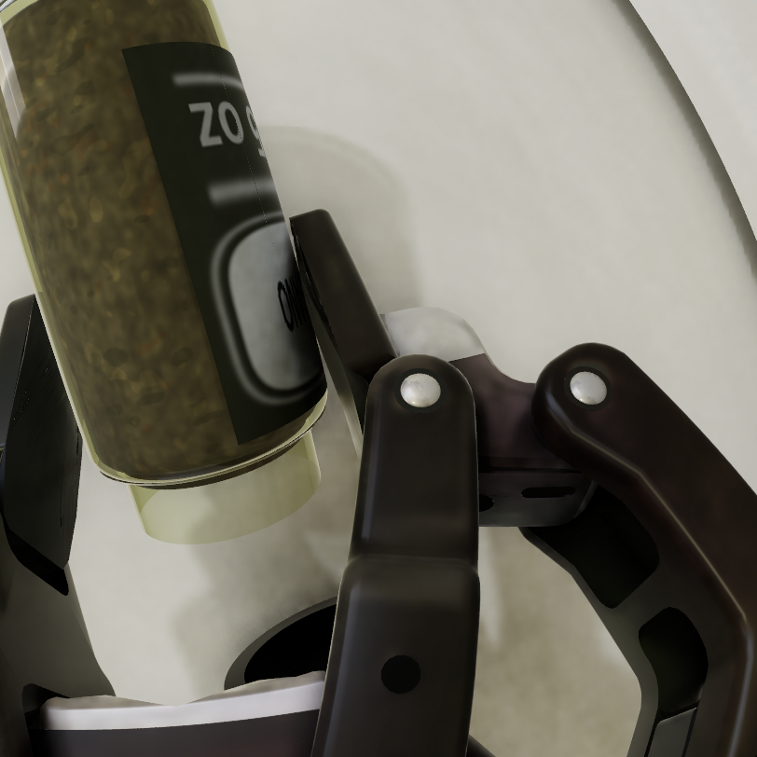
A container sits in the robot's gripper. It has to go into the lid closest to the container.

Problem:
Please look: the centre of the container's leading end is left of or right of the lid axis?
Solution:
left
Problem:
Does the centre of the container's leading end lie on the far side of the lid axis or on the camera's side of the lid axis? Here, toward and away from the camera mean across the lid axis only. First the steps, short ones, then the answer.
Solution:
Leading end at [228, 493], lid at [323, 644]
Gap along the axis ≈ 37.8 mm
Pushed straight in, it lands at [307, 659]
Its miss has a component of 6.6 px towards the camera
Scale that way ≈ 2.17 px/mm
Offset = 6.6 / 2.17 = 3.0 mm
Final answer: camera's side
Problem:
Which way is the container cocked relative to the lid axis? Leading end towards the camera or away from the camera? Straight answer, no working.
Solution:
away
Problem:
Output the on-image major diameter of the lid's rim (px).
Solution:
174 px
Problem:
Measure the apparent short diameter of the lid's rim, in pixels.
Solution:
75 px
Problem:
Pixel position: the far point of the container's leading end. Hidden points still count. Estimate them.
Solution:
[219, 462]
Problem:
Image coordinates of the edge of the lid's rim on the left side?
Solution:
[243, 679]
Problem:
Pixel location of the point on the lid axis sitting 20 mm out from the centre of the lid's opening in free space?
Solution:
[285, 562]
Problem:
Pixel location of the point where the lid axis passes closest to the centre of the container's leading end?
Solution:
[248, 481]
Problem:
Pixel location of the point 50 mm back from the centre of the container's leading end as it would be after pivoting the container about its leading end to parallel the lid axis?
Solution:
[116, 253]
